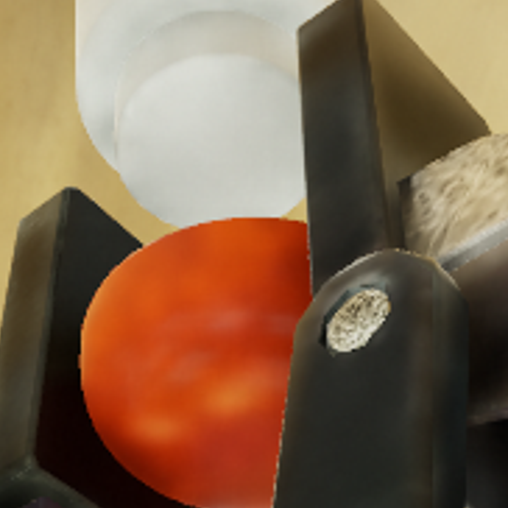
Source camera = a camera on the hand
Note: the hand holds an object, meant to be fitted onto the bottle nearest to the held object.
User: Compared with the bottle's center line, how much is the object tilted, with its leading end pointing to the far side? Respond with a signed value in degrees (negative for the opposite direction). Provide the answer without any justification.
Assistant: -5.4
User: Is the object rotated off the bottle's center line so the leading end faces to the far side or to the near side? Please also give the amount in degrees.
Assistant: 5.4° to the near side
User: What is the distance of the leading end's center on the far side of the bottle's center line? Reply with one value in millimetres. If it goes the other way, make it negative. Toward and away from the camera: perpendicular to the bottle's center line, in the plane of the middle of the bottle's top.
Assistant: 1.3
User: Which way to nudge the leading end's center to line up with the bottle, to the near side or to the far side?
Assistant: Near side
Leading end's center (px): x=253, y=342
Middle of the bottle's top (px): x=220, y=151
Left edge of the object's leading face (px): x=83, y=348
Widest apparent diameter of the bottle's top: 215 px
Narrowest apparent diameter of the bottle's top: 179 px
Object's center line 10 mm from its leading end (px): x=254, y=429
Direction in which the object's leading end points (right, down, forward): [0.03, -0.69, 0.73]
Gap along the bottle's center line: 29.0 mm
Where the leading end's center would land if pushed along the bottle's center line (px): x=238, y=160
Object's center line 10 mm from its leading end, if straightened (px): x=259, y=421
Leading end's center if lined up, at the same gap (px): x=231, y=332
